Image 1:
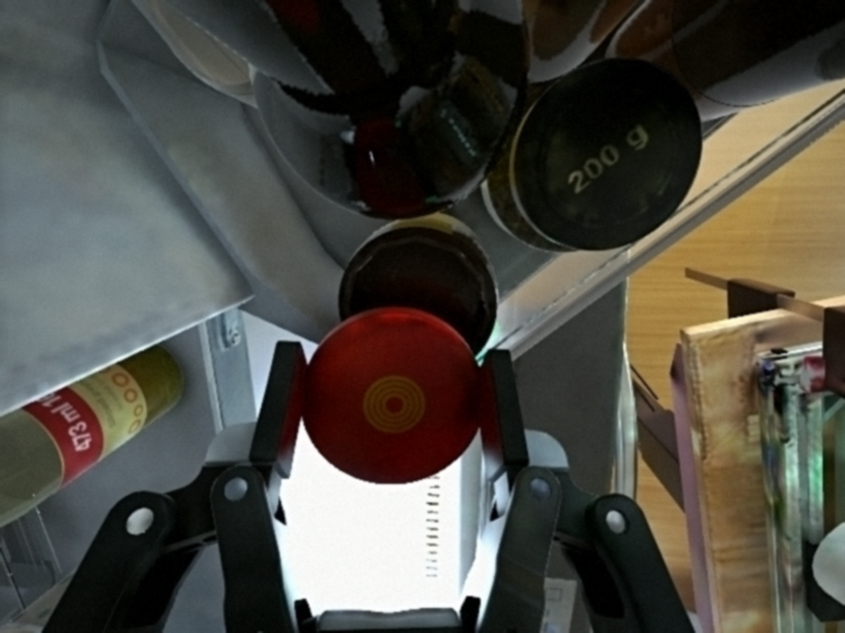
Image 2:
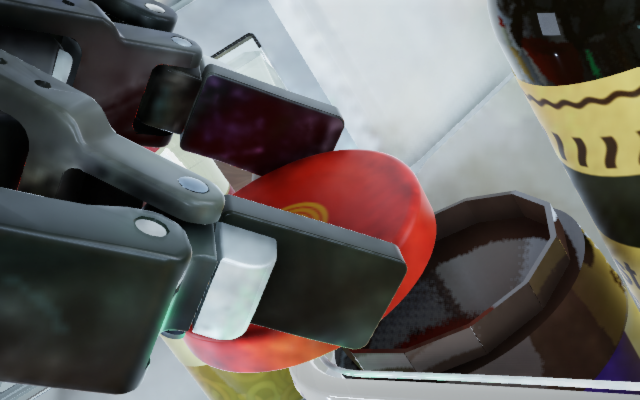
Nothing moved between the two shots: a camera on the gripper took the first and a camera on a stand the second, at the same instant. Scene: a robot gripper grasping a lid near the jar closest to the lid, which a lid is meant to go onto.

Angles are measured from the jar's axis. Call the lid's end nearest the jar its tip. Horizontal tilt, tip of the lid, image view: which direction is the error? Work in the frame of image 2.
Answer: Left

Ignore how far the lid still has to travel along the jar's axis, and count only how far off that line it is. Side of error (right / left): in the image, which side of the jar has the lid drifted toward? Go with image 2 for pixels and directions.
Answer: Left

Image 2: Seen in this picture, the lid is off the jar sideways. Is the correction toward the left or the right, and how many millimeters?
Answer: Toward the right, 26.0 mm

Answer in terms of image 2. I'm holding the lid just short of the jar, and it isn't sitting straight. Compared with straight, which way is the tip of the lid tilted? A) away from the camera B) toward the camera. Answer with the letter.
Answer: A

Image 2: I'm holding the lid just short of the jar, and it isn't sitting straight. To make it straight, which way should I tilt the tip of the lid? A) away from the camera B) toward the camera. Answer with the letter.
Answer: B

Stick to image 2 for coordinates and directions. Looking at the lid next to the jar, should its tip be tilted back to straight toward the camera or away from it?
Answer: Its tip should be tilted back toward the camera.

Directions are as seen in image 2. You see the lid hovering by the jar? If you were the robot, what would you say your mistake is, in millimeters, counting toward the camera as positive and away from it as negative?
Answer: -7.4 mm

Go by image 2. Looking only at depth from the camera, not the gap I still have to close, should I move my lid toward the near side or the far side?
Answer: Toward the near side.

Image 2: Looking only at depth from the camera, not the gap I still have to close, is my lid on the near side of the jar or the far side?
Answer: It's on the far side.
